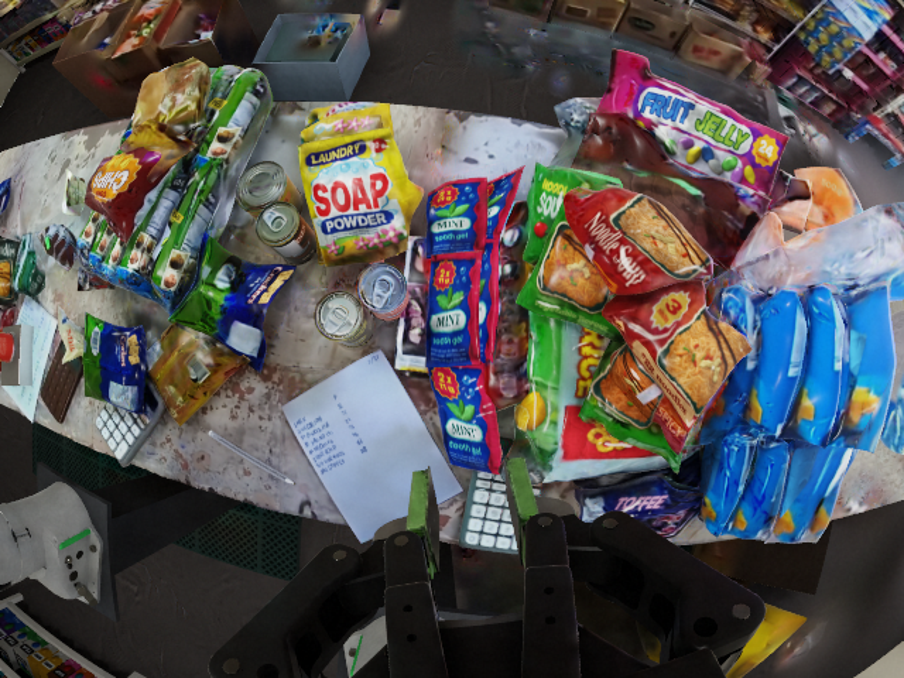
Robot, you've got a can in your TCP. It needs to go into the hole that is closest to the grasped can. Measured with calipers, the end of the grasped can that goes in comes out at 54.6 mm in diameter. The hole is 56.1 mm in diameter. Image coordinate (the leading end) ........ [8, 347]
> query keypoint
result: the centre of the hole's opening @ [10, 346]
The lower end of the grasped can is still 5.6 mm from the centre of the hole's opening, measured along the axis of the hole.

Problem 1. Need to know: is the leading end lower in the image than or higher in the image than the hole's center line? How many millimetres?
Unclear from this view: somewhere between 0.0 mm and 12.0 mm lower. A closer look or another angle would help.
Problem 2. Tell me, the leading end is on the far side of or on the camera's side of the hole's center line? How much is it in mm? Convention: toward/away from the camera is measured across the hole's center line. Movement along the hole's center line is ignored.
Can't tell exactly from this view: probably between 23.0 mm to the camera's side and 3.0 mm to the far side. I'd look again from closer, or from another side.
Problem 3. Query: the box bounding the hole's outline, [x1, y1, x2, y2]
[4, 331, 17, 361]
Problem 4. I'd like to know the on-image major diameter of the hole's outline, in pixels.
30
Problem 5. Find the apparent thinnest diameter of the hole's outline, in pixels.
12
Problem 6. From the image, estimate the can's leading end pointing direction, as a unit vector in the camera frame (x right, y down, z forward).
[-0.01, 0.10, 0.99]
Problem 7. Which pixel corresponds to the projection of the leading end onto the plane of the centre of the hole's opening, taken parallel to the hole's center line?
[11, 348]
